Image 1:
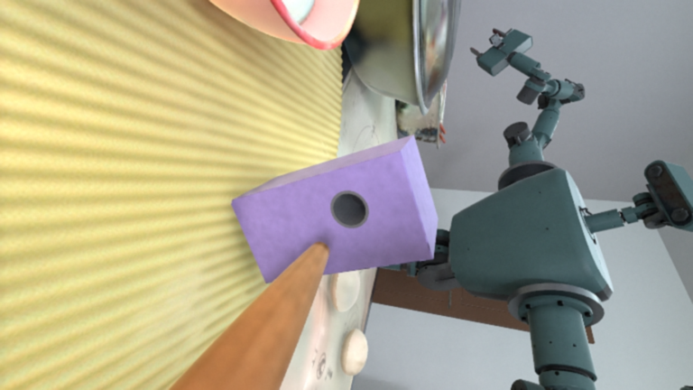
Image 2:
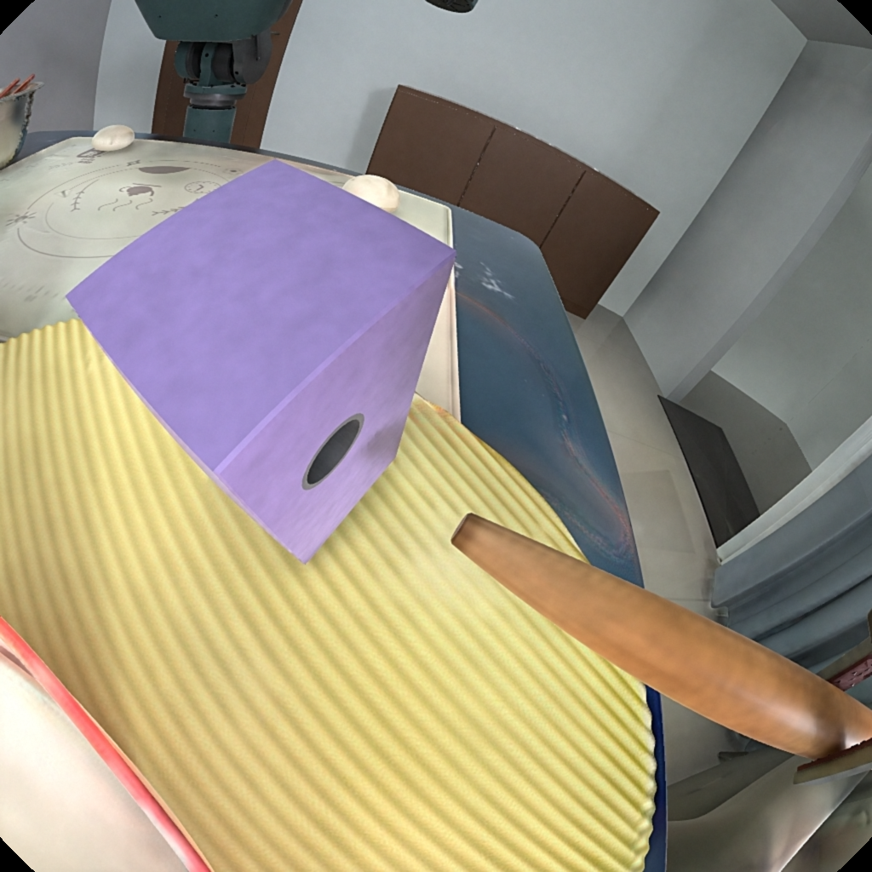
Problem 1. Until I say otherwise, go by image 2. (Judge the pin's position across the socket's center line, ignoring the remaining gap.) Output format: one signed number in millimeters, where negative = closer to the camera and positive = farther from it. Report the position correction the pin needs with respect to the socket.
-6.0

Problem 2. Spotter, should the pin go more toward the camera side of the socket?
Yes

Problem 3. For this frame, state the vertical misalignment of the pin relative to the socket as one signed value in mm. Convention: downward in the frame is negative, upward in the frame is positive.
+3.6 mm

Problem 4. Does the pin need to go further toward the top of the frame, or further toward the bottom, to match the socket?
Further toward the bottom

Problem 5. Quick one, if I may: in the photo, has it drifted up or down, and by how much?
Up, 3.6 mm

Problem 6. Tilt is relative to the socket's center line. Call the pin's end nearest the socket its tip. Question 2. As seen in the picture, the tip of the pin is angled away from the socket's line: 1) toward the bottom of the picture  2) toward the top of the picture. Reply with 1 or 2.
1
